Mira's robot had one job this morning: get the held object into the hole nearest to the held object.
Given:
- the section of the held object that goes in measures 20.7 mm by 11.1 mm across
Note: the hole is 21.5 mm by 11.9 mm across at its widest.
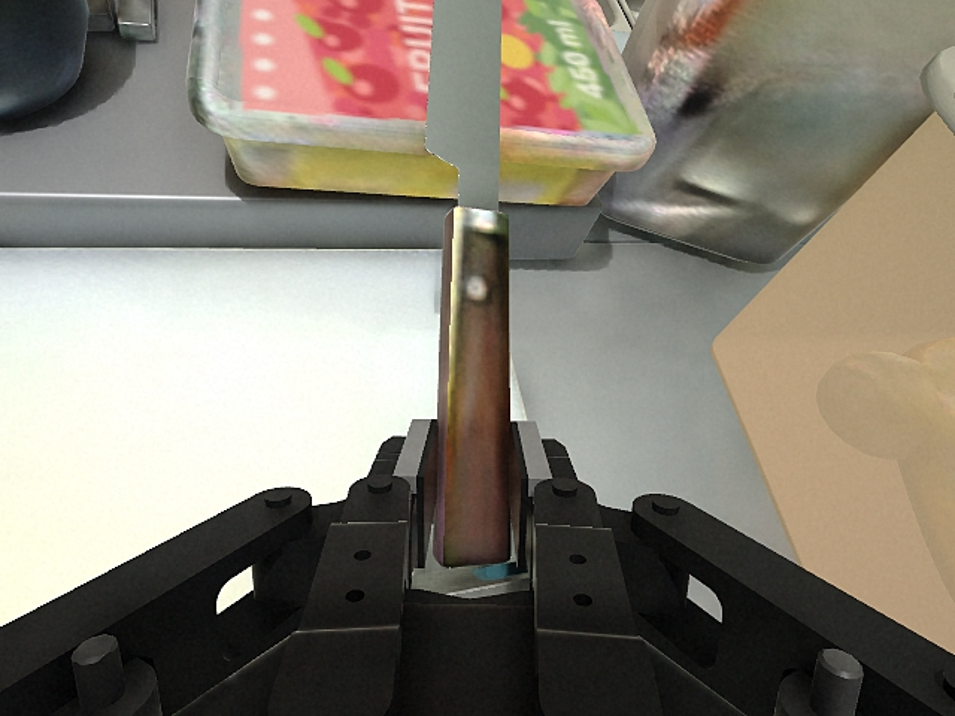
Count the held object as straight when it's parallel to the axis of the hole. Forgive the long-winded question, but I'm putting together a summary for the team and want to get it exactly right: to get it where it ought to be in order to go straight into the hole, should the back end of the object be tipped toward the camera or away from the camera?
Away
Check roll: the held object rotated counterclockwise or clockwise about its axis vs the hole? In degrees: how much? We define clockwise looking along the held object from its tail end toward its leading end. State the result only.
2.0° counterclockwise
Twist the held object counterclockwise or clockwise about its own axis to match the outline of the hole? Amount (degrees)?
2.0° clockwise
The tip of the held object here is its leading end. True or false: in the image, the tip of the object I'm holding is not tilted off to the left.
False
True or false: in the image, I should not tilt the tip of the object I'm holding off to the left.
True
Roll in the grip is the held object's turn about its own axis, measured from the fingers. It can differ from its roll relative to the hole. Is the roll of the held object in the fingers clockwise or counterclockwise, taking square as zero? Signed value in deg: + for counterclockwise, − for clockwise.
19.5
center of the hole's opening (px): [521, 566]
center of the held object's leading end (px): [471, 562]
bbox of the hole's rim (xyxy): [477, 555, 566, 579]
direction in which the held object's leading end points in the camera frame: [-0.01, 1.00, -0.07]
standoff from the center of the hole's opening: 2.3 mm
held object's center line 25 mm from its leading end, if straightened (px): [463, 470]
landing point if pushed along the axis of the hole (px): [472, 571]
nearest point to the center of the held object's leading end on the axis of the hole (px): [520, 558]
